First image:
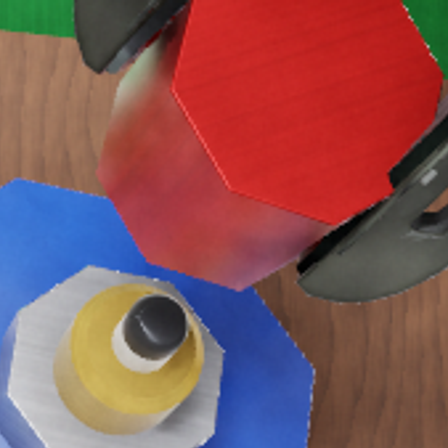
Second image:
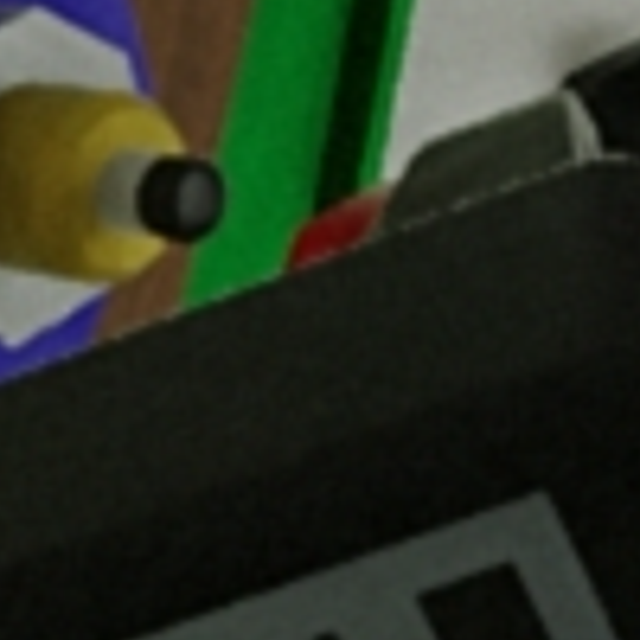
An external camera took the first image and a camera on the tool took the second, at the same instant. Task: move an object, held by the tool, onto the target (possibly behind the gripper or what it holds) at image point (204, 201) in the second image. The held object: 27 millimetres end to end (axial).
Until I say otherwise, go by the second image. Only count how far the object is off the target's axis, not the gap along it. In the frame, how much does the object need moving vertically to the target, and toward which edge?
9.3 mm, toward the top edge
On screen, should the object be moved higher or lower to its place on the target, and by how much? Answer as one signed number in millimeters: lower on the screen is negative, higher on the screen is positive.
+9.3 mm
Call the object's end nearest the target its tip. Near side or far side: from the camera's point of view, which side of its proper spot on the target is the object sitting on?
Near side
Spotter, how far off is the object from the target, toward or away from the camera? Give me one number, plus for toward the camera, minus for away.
+1.0 mm
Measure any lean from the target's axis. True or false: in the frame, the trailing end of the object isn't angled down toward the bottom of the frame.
True
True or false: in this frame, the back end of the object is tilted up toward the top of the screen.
True
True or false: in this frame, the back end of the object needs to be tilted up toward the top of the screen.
False
